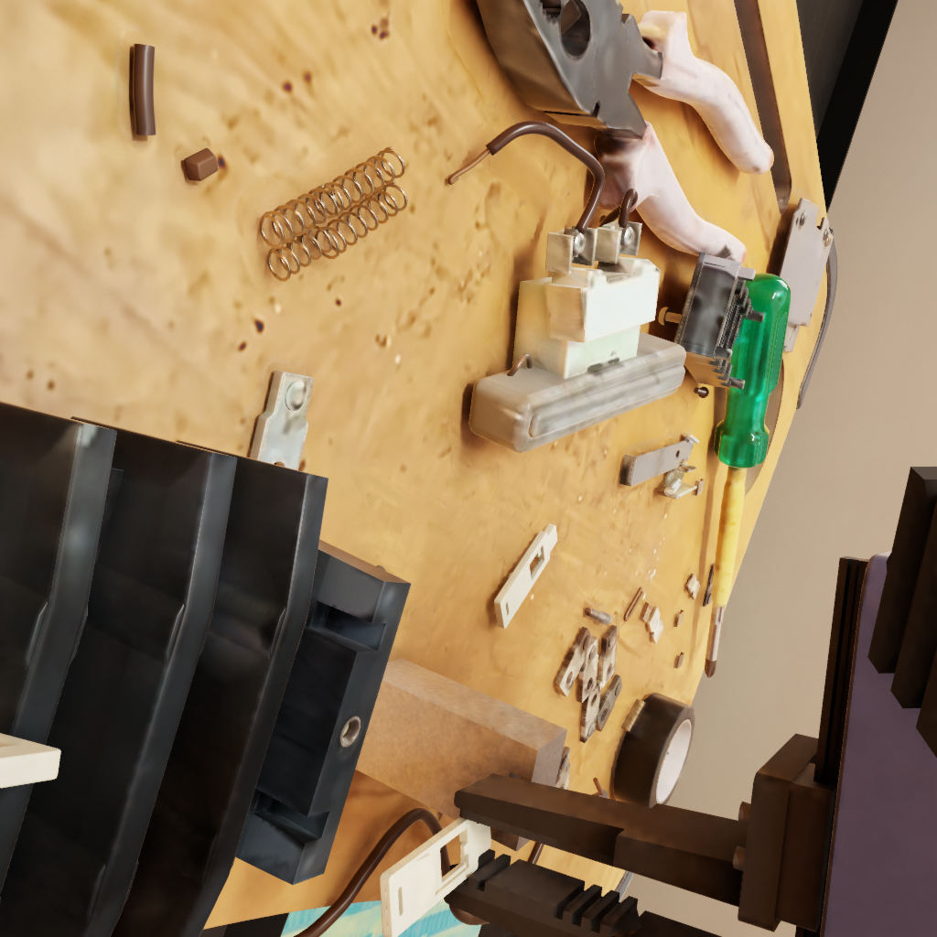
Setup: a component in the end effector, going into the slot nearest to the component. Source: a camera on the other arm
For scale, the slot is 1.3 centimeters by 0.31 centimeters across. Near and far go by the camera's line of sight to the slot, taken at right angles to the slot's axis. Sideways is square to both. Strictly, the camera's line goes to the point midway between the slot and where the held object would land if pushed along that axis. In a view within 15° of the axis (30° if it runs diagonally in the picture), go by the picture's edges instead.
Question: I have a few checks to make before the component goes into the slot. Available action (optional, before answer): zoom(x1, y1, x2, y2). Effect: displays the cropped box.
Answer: zoom(380, 710, 600, 930)
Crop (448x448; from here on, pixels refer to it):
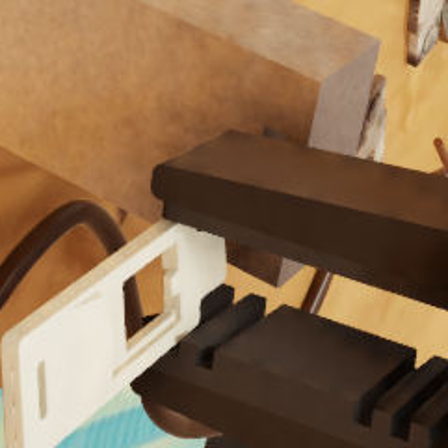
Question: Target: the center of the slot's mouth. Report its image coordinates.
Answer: [264, 182]
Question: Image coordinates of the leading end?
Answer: [216, 243]
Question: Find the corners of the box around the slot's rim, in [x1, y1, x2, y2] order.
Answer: [242, 125, 287, 239]
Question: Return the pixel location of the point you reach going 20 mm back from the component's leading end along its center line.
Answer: [121, 318]
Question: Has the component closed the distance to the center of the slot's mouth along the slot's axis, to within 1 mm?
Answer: no
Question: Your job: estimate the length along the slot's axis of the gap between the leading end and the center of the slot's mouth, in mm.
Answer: 11.3 mm
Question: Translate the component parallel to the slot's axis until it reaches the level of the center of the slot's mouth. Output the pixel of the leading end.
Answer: [265, 206]
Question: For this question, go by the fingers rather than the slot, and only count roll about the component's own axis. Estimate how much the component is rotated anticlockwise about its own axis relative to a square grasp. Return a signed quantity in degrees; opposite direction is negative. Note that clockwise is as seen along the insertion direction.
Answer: 7
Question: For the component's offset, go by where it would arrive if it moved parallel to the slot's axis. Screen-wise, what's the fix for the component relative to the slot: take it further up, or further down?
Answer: Take it further up on the screen.
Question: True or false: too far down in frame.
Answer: True
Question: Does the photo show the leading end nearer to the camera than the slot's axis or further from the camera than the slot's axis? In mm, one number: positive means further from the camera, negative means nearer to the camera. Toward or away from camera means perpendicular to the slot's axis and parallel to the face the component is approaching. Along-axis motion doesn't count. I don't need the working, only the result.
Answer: 1.8
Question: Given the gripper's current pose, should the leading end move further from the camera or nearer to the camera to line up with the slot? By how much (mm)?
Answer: nearer, 1.8 mm
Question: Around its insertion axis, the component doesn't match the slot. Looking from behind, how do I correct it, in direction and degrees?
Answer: Clockwise by 16°
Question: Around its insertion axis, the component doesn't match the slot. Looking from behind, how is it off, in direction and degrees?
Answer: Counter-clockwise by 16°
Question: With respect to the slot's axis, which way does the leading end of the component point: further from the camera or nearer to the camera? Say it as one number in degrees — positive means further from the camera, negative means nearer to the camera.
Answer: 1
